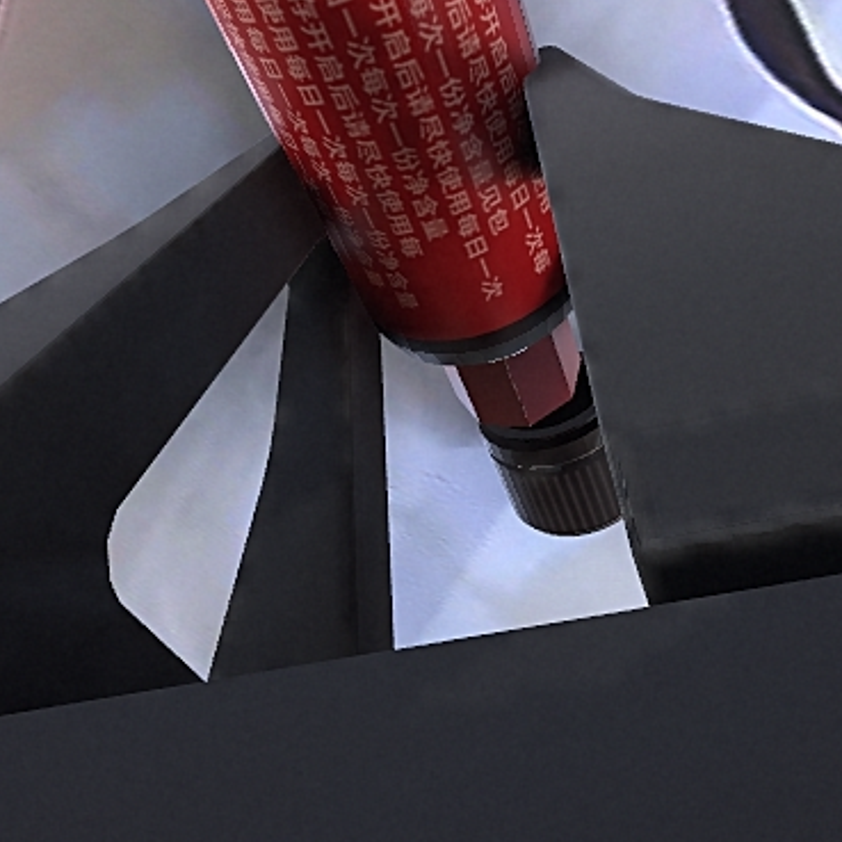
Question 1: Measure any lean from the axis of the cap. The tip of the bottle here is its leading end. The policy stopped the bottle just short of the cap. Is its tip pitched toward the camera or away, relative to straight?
Its tip is pitched away from the camera.
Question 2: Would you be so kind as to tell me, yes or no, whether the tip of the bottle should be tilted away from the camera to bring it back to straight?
No
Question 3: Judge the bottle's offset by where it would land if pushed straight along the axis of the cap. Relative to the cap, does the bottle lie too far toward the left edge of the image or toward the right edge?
It lies too far toward the left edge.
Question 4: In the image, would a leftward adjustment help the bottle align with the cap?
No
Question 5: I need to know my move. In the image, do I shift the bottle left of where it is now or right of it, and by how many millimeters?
Right of it, 2.7 mm
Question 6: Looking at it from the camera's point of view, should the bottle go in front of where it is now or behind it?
behind
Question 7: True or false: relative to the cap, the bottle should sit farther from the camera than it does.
True
